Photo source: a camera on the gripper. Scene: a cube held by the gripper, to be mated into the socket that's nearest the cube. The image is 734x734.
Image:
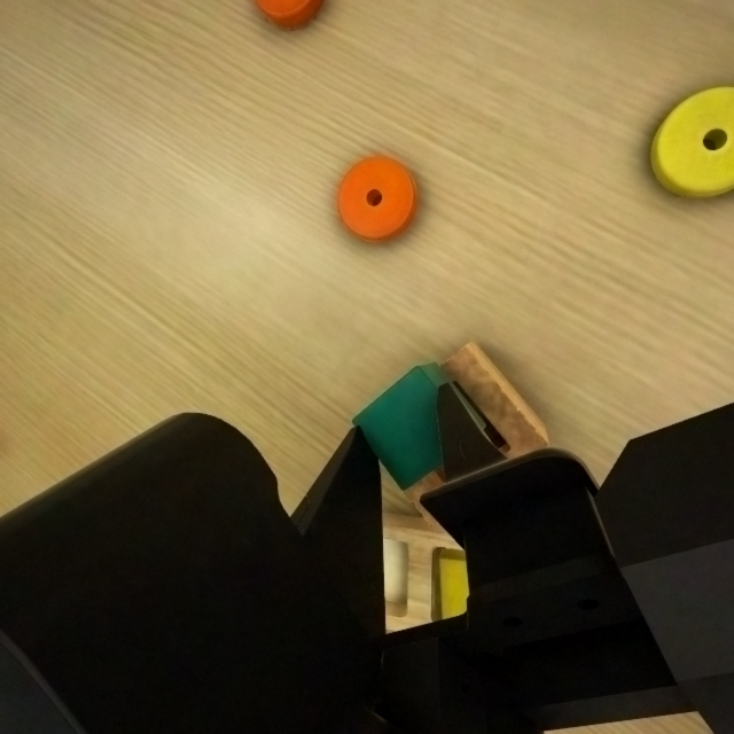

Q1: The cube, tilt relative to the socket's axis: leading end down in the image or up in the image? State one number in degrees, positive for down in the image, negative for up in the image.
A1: 1.1

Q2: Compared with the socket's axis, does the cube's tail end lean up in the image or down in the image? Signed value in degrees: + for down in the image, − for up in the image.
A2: -1.1

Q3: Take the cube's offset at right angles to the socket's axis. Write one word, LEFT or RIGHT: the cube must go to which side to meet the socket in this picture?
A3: RIGHT

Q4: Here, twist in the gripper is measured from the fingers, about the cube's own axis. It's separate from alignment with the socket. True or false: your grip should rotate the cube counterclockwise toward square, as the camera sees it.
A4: False

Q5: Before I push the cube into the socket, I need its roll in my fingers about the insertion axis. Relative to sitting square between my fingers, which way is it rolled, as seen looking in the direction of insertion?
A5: Counterclockwise

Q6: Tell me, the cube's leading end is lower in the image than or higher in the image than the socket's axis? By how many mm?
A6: 9.4 mm higher

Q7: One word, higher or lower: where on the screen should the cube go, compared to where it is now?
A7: lower

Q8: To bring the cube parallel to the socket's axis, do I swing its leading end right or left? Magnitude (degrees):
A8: 4.9 degrees left

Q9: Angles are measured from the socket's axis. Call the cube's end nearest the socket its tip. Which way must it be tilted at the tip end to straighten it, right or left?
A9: left
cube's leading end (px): (428, 417)
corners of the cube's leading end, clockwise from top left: (374, 409), (435, 359), (487, 425), (421, 472)
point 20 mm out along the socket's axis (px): (440, 453)
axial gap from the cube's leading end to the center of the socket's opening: 2.8 mm
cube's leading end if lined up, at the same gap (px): (446, 441)
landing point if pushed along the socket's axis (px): (429, 415)
